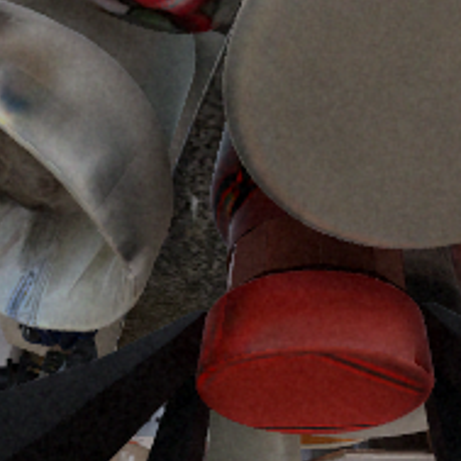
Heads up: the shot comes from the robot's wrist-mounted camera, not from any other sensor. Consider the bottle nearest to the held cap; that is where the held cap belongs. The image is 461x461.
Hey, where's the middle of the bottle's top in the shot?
(317, 316)
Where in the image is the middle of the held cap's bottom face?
(314, 334)
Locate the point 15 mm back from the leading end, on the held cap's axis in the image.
(315, 398)
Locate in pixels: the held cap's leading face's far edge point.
(315, 378)
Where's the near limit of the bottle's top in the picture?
(316, 263)
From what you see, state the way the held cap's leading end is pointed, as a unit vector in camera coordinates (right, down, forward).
[-0.01, -0.63, 0.78]
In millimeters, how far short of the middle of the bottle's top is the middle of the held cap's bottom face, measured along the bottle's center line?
5 mm
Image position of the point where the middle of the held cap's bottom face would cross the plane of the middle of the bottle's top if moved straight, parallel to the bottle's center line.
(314, 316)
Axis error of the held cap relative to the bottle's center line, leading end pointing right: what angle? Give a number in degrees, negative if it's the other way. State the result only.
0.0
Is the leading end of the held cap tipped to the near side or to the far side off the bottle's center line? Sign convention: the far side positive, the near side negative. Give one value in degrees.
4.5
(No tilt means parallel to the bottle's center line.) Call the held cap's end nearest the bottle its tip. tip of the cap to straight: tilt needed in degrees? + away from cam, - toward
-4.5°
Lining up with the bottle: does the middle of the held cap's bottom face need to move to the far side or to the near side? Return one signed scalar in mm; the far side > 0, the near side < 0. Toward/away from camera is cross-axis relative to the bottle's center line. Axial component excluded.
0
